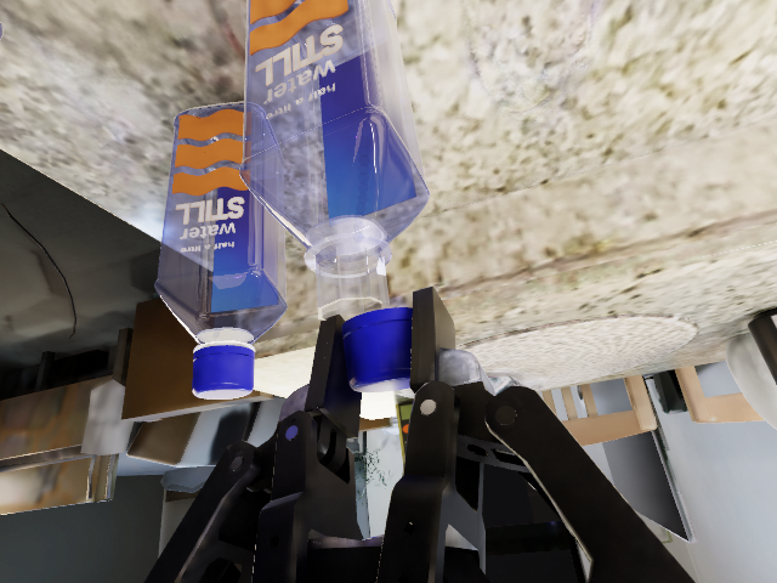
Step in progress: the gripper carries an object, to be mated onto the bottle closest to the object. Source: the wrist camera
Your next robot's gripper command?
Swing the object's rear end 3.0° closer to the camera, pivoting on its leading end. Shift the object 10.8 mm left and 5.4 mm closer to the camera. Then guide it straight on.
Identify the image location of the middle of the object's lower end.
(385, 322)
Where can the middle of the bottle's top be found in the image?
(353, 311)
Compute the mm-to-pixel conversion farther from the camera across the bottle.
1.1
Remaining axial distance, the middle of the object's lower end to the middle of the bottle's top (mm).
3.4 mm
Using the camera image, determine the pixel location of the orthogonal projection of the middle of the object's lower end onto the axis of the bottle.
(354, 320)
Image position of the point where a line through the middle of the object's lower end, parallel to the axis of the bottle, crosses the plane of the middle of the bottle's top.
(384, 314)
